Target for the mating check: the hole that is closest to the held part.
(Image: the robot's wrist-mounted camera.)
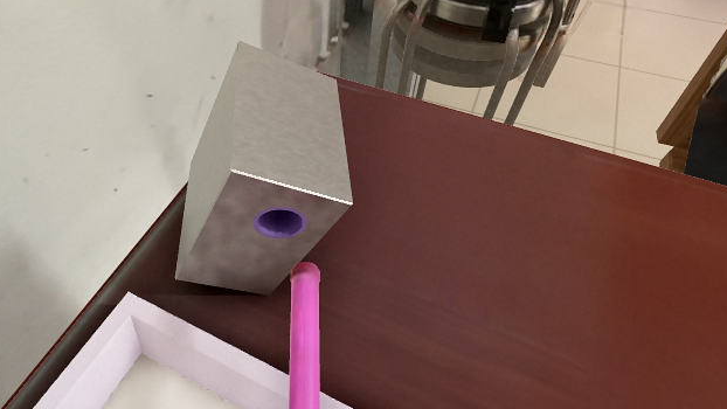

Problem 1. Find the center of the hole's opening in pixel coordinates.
(280, 223)
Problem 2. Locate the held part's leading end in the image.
(305, 266)
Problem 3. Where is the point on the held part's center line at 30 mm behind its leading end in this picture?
(304, 382)
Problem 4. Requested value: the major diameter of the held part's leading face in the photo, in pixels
29 px
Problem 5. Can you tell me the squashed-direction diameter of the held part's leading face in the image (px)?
12 px
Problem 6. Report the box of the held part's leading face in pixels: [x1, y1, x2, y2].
[290, 260, 319, 272]
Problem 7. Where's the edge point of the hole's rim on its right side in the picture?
(303, 222)
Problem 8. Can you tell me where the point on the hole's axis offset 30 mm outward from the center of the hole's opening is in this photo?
(281, 319)
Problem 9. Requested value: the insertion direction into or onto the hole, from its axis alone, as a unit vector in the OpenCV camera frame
[-0.05, -0.82, 0.56]
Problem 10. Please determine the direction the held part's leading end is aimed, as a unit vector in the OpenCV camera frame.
[0.00, -0.87, 0.49]
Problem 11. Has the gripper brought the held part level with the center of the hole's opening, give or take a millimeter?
no
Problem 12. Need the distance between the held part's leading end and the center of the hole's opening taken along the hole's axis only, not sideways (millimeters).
16.3 mm
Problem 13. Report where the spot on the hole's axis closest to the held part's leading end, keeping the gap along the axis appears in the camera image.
(280, 272)
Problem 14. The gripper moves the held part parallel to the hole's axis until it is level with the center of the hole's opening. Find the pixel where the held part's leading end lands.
(302, 217)
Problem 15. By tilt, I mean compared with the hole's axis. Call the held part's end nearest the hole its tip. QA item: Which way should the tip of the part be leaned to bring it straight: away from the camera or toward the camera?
The tip should be leaned 5° away from the camera.
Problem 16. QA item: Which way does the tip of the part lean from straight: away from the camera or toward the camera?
The tip leans 5° toward the camera.
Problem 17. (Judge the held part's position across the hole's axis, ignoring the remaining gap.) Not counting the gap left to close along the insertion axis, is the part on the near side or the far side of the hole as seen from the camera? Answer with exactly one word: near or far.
near
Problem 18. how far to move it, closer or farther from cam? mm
farther, 2.5 mm
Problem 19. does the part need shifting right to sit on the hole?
no
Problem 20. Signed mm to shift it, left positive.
6.7 mm
